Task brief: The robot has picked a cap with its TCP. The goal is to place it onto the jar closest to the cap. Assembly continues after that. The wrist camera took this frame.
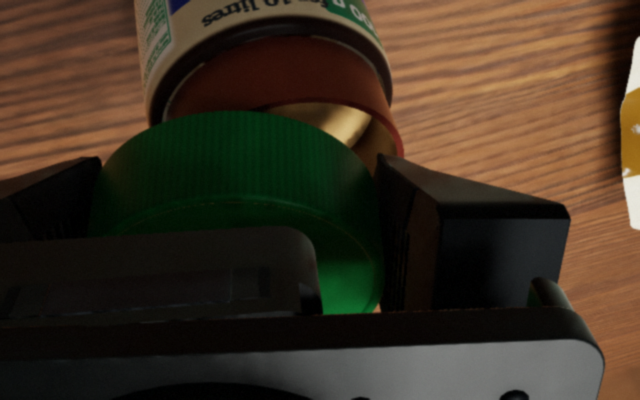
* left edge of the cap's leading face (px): (99, 226)
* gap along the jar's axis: 8.1 mm
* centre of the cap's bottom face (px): (237, 212)
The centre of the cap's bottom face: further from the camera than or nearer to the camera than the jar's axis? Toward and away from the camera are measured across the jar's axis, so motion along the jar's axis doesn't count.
nearer
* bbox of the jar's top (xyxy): [174, 96, 402, 248]
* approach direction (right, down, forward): [-0.22, -0.78, 0.58]
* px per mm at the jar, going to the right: 4.0
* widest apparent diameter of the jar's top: 233 px
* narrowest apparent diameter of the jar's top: 142 px
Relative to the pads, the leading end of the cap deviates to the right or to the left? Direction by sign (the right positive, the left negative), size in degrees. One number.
0
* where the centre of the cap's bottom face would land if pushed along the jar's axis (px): (232, 186)
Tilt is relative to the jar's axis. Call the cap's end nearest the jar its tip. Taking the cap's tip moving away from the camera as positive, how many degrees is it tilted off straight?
4°
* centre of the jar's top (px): (291, 181)
